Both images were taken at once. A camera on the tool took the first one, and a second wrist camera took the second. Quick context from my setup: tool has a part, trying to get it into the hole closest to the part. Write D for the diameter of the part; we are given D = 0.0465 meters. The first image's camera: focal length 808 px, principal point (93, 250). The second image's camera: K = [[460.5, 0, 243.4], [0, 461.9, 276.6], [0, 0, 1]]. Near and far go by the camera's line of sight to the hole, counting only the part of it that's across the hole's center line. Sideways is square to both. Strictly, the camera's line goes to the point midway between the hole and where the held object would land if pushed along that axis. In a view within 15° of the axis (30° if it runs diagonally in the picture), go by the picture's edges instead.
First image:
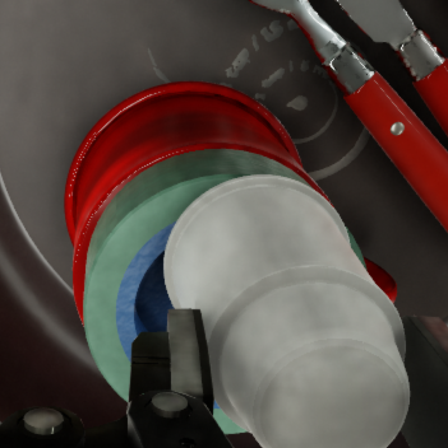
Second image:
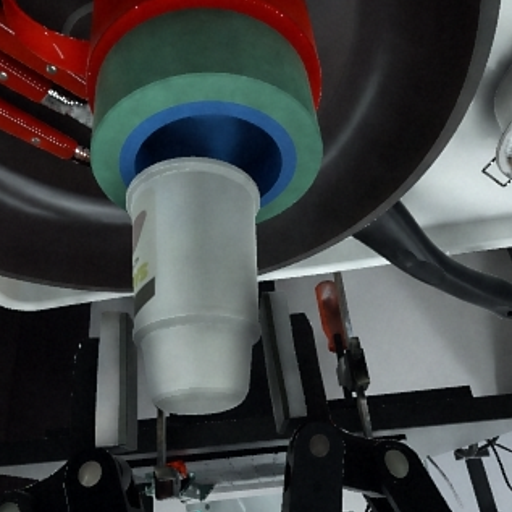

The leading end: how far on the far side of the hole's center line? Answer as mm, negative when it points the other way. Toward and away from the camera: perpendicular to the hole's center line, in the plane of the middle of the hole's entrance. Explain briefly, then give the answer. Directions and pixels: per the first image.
The first image: leading end at (255, 263), hole at (226, 312)
The second image: leading end at (193, 201), hole at (209, 171)
Let g be the gap along the axis, d the offset away from the first image's camera, and s the offset to the right in the first image
s ≈ 11.6 mm
In the first image it looks -9.7 mm out along the axis: 0.44 g + 0.9 d - 0.06 s = -9.7
In the second image it looks 10.2 mm out along the axis: 0.76 g - 0.59 d + 0.27 s = 10.2
Solving: g = 1.1 mm, d = -10.5 mm
So: -10.5
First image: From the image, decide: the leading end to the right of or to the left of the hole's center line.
Right
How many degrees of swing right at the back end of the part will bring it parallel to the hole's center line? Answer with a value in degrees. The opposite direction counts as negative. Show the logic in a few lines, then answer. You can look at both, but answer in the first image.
Leading end at (255, 263)
50 mm back along its center line: (303, 355)
If it were straight, that would be at (299, 356)
The difference has a component of 3.4 px right
At about 5.25 px/mm, that's 3.4 / 5.25 = 0.6 mm
Its back end leans asin(0.6 / 50) = 1° that way, so its leading end points left
So: -1
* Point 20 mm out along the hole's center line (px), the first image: (237, 348)
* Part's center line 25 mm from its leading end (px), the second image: (195, 263)
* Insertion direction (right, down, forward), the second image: [-0.09, -0.88, 0.46]
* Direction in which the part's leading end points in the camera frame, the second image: [-0.07, -0.89, 0.46]
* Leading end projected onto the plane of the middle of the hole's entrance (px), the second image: (193, 199)
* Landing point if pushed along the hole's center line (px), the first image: (254, 261)
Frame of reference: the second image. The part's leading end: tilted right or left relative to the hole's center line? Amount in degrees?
1 deg right
